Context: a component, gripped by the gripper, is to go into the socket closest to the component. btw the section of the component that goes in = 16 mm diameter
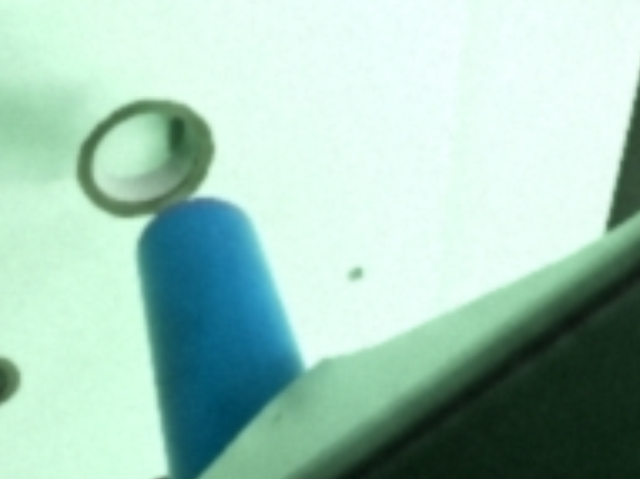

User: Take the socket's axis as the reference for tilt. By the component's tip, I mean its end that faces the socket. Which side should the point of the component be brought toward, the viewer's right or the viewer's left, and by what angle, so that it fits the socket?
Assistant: The viewer's left, 6.5°
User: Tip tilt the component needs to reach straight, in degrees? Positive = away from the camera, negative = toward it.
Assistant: -9.1°
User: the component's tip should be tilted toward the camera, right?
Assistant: yes
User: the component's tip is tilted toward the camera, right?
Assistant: no
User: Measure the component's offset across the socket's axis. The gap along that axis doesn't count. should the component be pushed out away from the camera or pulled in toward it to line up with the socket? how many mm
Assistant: pushed out away from the camera, 5 mm
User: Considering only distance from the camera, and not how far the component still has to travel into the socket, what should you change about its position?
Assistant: Move it farther from the camera
